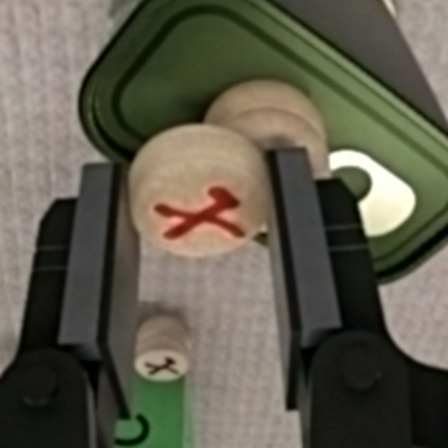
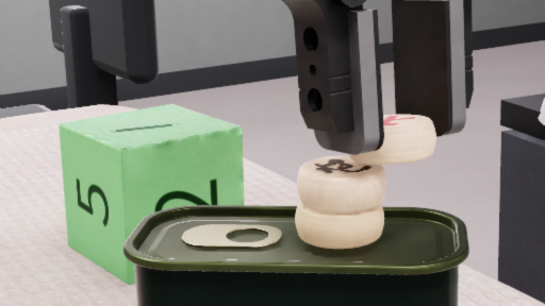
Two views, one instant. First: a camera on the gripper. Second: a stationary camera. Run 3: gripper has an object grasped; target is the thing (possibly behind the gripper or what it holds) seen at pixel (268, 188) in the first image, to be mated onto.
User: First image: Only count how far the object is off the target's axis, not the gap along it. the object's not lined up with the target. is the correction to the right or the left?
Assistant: to the right

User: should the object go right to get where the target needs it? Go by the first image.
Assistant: yes

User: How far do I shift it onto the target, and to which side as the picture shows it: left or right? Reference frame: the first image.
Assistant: 12.2 mm to the right

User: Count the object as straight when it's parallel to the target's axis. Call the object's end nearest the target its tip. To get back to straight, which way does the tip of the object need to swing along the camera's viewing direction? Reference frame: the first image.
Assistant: Away from the camera

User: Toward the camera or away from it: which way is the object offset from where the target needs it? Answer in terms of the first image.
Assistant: Toward

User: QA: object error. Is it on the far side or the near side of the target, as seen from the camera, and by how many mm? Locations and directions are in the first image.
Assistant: Near side, 7.0 mm

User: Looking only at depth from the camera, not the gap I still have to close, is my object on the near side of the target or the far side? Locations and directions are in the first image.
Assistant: It's on the near side.
